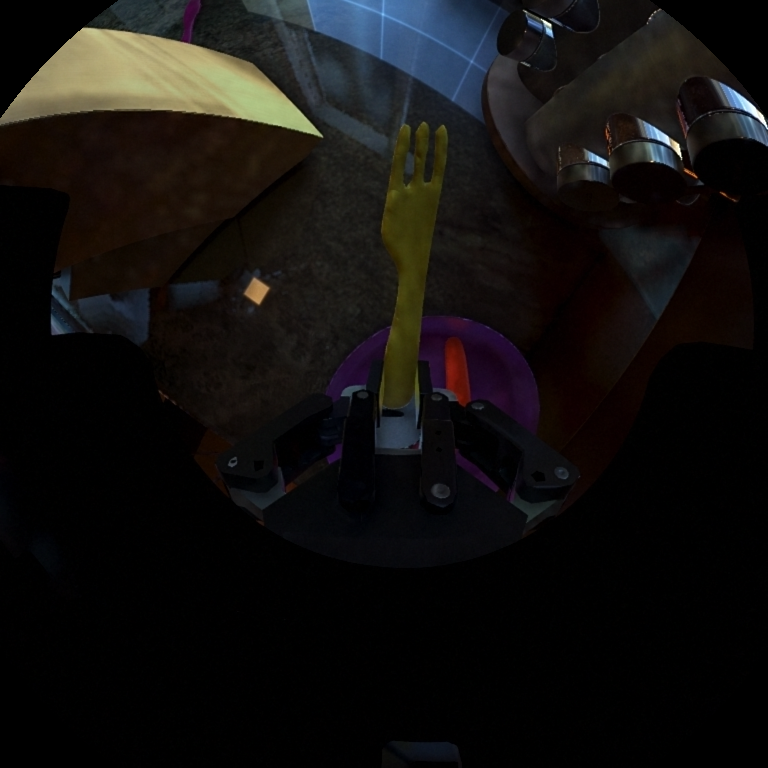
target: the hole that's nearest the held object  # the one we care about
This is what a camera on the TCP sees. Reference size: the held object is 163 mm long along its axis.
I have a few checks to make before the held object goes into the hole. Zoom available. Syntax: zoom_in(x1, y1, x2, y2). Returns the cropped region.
zoom_in(340, 280, 480, 420)
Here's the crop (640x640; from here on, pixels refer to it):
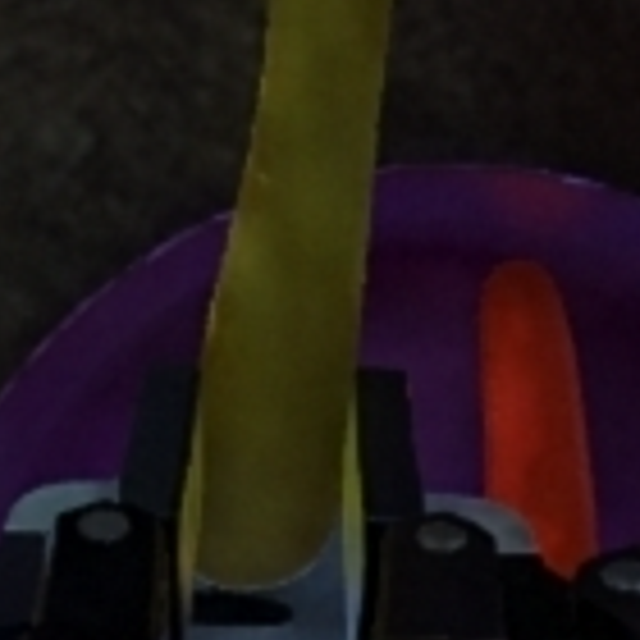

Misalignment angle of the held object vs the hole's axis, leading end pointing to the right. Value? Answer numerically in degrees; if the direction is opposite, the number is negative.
6

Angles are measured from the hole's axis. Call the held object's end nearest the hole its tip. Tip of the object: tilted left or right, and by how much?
Right by 6°
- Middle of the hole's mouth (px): (213, 608)
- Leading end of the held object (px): (246, 586)
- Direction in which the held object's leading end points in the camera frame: [-0.05, 0.71, 0.71]
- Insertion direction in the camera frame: [-0.16, 0.69, 0.70]
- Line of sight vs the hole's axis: 40°
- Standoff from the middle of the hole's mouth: 5.9 mm
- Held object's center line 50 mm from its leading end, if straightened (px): (321, 315)
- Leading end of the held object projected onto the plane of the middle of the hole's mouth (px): (239, 612)
